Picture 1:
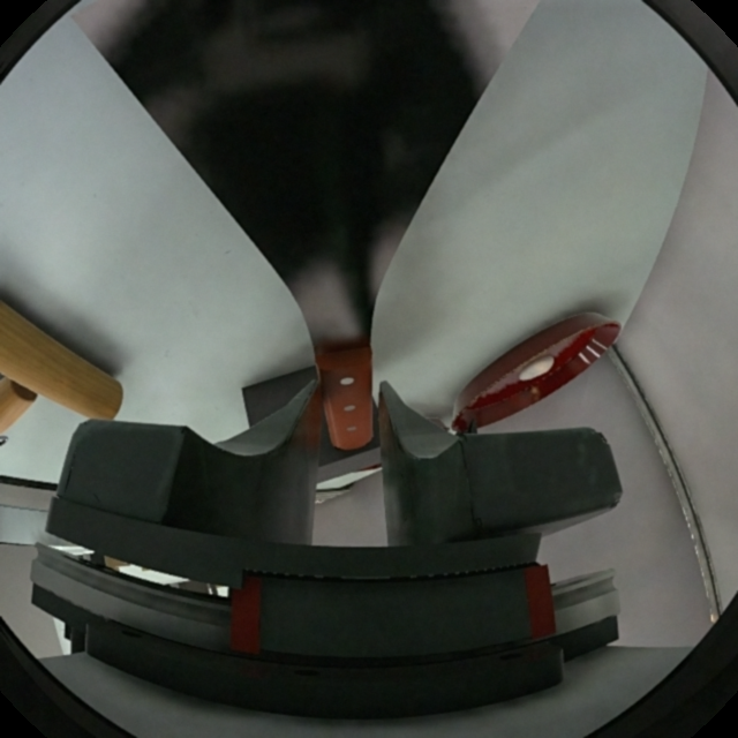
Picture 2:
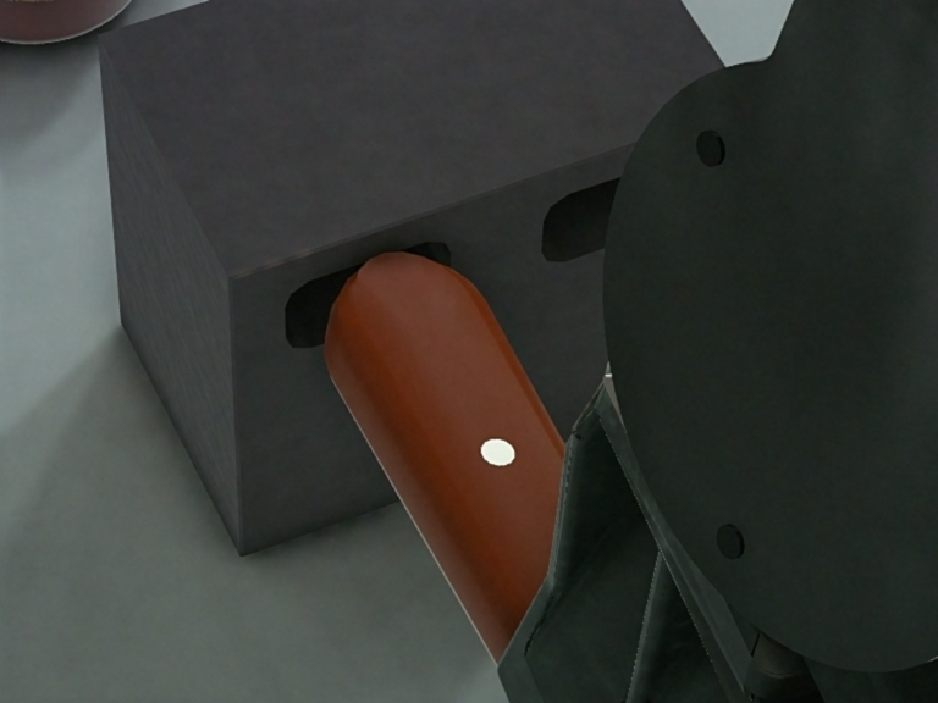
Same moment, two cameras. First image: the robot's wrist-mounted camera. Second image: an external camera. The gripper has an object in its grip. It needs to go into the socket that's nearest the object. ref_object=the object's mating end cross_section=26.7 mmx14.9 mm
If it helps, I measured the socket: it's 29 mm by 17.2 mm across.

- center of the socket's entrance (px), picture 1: (351, 433)
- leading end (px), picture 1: (351, 438)
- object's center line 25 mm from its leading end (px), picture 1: (350, 426)
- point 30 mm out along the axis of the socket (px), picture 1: (350, 419)
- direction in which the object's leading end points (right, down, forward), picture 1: [-0.02, 0.48, 0.88]
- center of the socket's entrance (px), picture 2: (368, 295)
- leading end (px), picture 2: (377, 284)
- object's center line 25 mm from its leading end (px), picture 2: (441, 398)
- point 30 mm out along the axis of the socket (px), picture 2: (445, 431)
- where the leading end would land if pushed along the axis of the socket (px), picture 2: (374, 279)
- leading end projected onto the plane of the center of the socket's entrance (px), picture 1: (351, 438)
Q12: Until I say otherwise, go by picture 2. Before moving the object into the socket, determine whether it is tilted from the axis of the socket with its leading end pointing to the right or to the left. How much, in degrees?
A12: 0°
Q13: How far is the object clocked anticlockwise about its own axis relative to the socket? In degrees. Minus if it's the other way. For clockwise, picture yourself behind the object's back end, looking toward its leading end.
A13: -9
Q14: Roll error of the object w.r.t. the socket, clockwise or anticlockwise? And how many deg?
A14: 9° clockwise
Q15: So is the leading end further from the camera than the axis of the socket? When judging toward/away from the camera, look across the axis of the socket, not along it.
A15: no
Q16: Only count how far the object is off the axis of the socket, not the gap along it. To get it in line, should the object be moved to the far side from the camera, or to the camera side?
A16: To the far side from the camera, 3 mm.
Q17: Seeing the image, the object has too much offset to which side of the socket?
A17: The right
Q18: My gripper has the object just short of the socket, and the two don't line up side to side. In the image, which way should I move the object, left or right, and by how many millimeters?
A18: Left, 2 mm
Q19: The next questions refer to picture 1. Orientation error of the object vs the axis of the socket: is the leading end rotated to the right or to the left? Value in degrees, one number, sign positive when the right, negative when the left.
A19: 0
